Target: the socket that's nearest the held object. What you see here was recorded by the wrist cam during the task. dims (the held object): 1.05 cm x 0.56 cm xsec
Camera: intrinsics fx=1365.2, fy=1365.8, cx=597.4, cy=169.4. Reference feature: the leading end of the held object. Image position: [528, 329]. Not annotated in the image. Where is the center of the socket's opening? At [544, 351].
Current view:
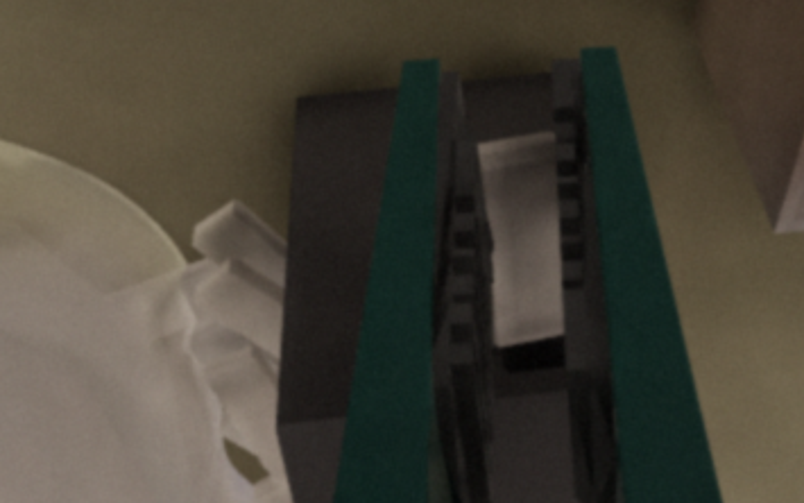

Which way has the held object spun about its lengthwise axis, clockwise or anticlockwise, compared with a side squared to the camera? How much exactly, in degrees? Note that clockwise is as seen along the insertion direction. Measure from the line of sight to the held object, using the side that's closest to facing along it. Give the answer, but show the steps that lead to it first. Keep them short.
Across its leading end, its midline runs from [490, 336] to [566, 321]
Square to the camera, that would run from [490, 331] to [567, 326]
So it's rolled about 10° anticlockwise
Answer: Anticlockwise, 10 degrees
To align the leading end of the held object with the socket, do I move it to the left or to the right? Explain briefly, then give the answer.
Leading end at [528, 329], socket at [544, 351]
Gap along the axis ≈ 1.3 mm
Pushed straight in, it lands at [529, 336]
Its miss has a component of 14.3 px to the left
Scale that way ≈ 7.39 px/mm
Offset = 14.3 / 7.39 = 1.9 mm
Answer: Right
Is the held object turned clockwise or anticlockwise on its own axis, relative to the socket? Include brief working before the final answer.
Across its leading end, its midline runs from [490, 336] to [566, 321]
Matched to the socket, that would run from [490, 333] to [567, 324]
So it's rolled about 7° anticlockwise
Answer: Anticlockwise
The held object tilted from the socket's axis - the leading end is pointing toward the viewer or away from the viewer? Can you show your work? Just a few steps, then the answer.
If it were straight, the held object would be seen about 47° from end-on
It's seen about 42° from end-on
Its rear end leans 47 - 42 = 5° toward the viewer, so its leading end points away from the viewer
Answer: Away
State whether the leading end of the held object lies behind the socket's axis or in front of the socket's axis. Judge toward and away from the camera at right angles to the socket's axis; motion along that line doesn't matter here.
Behind
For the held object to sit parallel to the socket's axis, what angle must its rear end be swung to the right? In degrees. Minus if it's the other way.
0
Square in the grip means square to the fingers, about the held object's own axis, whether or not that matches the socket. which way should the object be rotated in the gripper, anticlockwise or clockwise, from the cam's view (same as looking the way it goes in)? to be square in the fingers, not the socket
clockwise
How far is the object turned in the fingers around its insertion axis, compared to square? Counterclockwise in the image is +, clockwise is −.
11°
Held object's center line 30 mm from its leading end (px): [518, 162]
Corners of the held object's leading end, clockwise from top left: [486, 322], [561, 307], [571, 336], [495, 352]
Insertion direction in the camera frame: [0.02, 0.80, 0.60]
